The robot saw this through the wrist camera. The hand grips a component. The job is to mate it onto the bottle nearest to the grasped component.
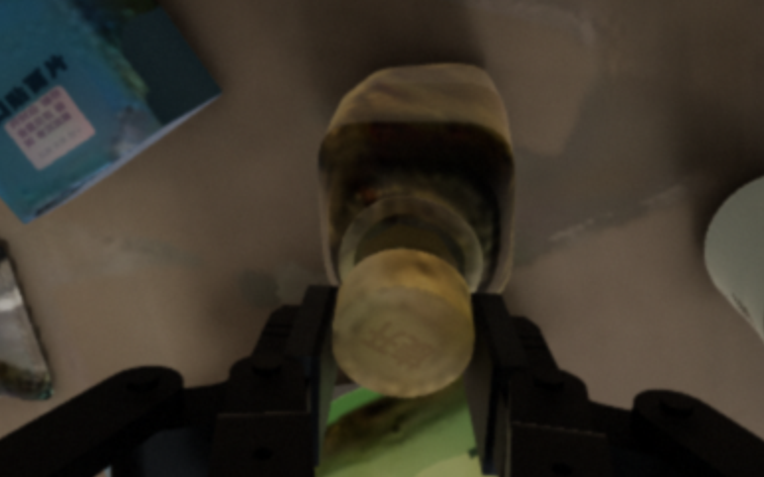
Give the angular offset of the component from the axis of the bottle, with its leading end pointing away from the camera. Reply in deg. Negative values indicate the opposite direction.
-6
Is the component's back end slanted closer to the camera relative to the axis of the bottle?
No
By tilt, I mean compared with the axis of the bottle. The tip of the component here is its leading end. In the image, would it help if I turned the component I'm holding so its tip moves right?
Yes
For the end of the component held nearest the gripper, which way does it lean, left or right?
right
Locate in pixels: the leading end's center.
(403, 304)
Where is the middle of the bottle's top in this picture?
(404, 289)
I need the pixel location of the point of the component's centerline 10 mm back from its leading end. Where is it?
(404, 331)
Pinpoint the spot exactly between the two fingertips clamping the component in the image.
(402, 341)
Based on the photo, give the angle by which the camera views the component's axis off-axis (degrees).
34°
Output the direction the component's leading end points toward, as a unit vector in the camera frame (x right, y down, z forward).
[0.01, -0.47, 0.88]
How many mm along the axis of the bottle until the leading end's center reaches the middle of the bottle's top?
6.6 mm
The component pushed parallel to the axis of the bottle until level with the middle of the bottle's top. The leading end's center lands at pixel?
(405, 291)
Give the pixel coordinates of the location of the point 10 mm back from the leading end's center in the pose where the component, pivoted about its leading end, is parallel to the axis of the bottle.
(400, 326)
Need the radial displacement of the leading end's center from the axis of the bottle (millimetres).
0.5 mm
